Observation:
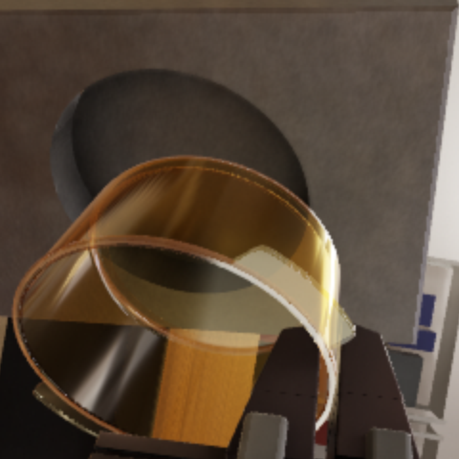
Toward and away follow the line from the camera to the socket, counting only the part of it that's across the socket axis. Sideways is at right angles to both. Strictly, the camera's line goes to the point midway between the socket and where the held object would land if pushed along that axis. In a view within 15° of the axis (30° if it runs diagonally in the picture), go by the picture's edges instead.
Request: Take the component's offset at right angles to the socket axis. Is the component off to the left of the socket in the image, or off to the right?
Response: It's off to the right.
